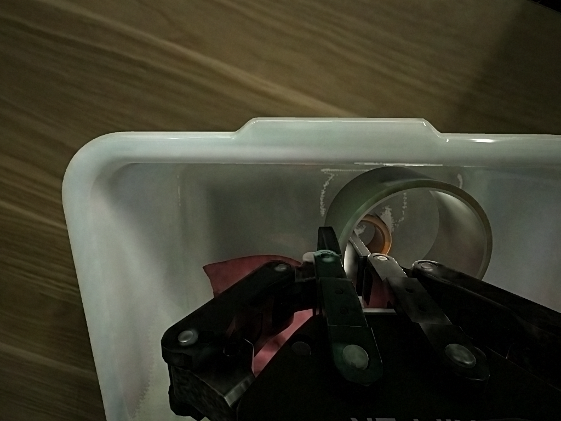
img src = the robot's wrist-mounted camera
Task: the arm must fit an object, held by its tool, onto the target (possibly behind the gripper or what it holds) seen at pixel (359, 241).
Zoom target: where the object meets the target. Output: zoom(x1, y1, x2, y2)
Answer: zoom(290, 120, 500, 330)
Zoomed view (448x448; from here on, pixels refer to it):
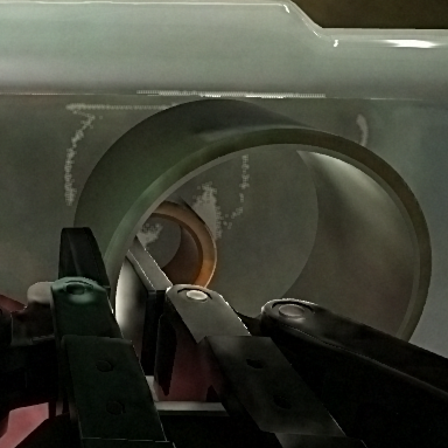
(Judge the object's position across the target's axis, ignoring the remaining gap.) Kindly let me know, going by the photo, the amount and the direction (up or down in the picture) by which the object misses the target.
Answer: Up, 14.3 mm
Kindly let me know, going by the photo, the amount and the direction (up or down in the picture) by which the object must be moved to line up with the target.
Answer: Down, 14.3 mm
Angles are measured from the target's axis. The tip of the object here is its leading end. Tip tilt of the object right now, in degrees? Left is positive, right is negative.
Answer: +3°
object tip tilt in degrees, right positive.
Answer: -3
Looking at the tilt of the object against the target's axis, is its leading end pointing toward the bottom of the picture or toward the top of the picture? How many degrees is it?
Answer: Up, 2 degrees
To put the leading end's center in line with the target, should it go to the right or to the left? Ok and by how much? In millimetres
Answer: Left, 14.1 mm
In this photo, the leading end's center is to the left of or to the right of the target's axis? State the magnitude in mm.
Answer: Right, 14.1 mm
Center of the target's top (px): (148, 259)
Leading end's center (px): (201, 231)
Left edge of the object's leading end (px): (68, 231)
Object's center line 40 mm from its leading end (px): (253, 287)
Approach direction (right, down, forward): [0.06, -0.27, 0.96]
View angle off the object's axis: 29 degrees
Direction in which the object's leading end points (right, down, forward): [0.01, -0.30, 0.95]
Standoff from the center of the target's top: 10.2 mm
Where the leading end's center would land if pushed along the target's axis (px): (192, 221)
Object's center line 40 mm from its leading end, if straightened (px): (246, 282)
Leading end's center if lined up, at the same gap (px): (154, 271)
